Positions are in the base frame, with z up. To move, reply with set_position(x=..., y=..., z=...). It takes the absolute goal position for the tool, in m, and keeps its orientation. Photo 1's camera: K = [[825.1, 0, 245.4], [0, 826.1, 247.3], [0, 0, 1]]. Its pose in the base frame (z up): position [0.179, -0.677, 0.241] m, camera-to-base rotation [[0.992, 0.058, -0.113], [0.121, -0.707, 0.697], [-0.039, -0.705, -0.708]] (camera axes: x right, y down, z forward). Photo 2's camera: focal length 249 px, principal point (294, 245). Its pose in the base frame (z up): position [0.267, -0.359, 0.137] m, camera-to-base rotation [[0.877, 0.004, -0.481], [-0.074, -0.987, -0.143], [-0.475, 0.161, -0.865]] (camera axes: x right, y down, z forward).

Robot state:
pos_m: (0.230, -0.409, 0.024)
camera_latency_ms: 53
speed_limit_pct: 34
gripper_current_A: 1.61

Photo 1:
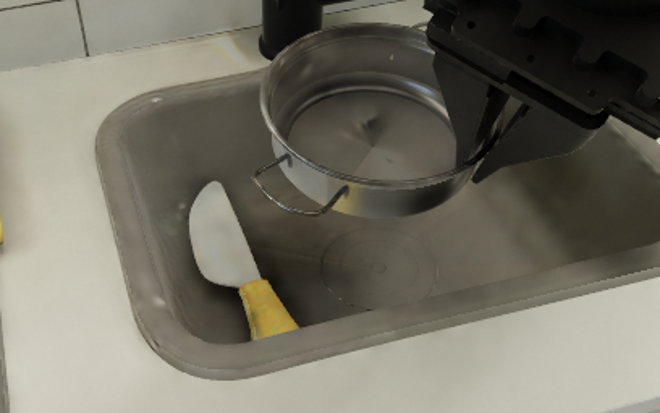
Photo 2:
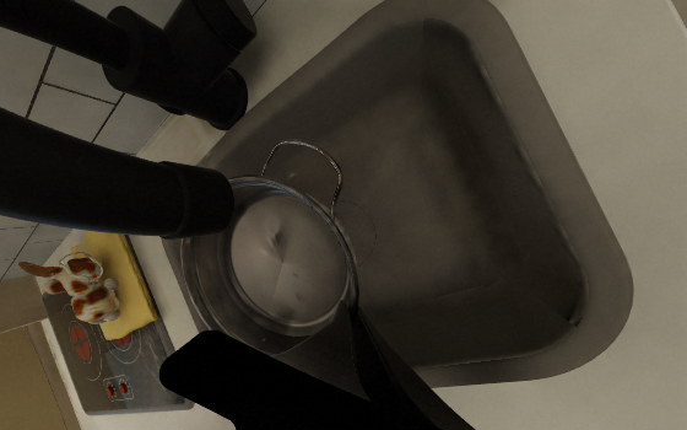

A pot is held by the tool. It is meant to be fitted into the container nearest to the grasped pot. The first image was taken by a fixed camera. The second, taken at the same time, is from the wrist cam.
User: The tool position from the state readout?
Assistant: (0.230, -0.409, 0.024)
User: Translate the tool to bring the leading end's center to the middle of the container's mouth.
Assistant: set_position(x=0.235, y=-0.405, z=0.015)
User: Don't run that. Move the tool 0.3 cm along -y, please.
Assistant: set_position(x=0.230, y=-0.412, z=0.024)
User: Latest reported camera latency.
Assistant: 53 ms
